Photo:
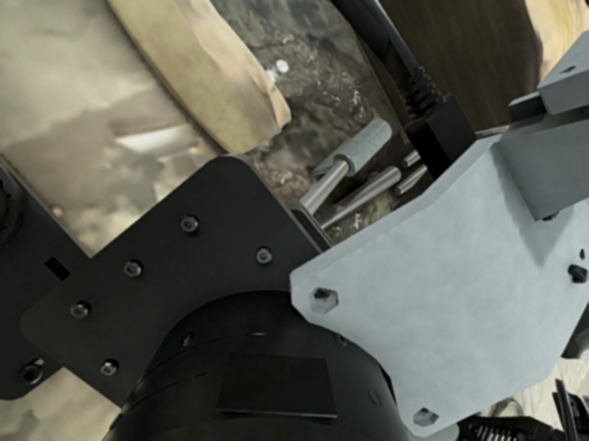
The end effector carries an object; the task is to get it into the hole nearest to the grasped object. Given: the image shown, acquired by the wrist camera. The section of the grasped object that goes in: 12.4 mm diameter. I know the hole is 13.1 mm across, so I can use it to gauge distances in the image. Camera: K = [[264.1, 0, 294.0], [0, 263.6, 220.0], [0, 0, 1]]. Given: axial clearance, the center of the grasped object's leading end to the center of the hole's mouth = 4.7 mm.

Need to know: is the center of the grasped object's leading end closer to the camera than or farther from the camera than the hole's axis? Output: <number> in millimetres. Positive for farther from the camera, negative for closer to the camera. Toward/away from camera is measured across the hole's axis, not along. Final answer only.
-6
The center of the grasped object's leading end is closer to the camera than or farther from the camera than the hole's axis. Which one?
closer
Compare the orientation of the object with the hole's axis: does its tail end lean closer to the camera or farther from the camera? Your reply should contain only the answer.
closer
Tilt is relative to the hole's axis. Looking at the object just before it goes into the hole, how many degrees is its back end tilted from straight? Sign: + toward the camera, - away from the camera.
+7°
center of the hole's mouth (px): (344, 165)
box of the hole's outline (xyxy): [337, 158, 350, 172]
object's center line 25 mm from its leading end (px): (327, 183)
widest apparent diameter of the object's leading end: 13 px
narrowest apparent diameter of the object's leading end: 10 px
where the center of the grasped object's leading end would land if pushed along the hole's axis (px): (347, 162)
